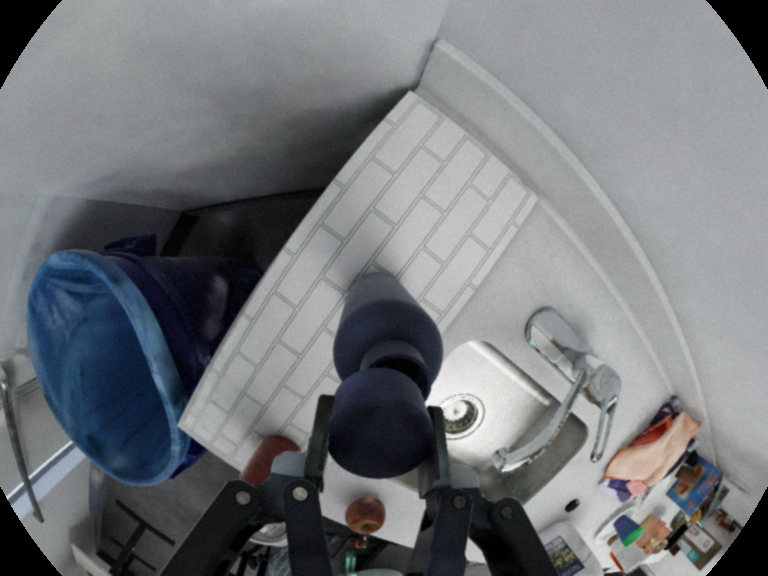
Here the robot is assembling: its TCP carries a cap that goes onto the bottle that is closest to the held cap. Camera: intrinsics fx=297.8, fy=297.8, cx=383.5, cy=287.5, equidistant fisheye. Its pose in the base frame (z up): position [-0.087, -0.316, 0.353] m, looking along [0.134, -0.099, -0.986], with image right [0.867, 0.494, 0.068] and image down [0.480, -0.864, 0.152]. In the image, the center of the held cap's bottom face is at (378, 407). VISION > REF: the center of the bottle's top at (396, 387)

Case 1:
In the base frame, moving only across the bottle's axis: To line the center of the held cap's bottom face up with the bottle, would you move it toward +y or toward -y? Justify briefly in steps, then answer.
Move to the right ≈ 10.3 mm, along [0.79, 0.61, 0.00]
Move further from the camera ≈ -1.8 mm, along [0.61, -0.79, 0.00]
y: 10.3 × 0.61 + -1.8 × -0.79 = 7.7 mm
Answer: +y
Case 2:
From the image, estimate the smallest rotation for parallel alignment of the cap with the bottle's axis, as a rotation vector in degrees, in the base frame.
[-1, 0, 0]
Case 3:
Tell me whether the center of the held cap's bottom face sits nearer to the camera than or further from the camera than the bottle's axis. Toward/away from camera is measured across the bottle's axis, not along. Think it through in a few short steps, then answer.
Leading end at (378, 407), bottle at (396, 387)
Gap along the axis ≈ 13.3 mm
Pushed straight on, it lands at (376, 393)
Its miss has a component of 3.1 px further from the camera
Scale that way ≈ 1.71 px/mm
Offset = 3.1 / 1.71 = 1.8 mm
Answer: Further
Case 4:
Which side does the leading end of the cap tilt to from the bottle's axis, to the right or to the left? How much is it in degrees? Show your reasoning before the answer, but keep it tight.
Leading end at (378, 407)
20 mm back along its center line: (379, 432)
If it were straight, that would be at (380, 432)
The difference has a component of 0.9 px to the left
At about 2.47 px/mm, that's 0.9 / 2.47 = 0.4 mm
Its back end leans asin(0.4 / 20) = 1° that way, so its leading end points to the right
Answer: 1 deg right
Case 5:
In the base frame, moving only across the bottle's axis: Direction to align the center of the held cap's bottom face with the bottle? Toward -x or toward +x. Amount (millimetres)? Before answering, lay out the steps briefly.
Move to the right ≈ 10.3 mm, along [0.79, 0.61, 0.00]
Move further from the camera ≈ -1.8 mm, along [0.61, -0.79, 0.00]
x: 10.3 × 0.79 + -1.8 × 0.61 = 7.0 mm
Answer: 7.0 mm +x
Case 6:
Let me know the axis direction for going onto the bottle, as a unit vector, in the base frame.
[0.00, 0.00, -1.00]
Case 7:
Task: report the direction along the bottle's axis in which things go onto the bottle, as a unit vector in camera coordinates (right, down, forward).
[-0.07, -0.15, 0.99]
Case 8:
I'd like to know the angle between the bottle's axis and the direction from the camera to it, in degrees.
29
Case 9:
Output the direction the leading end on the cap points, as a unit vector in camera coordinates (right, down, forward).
[-0.05, -0.17, 0.98]
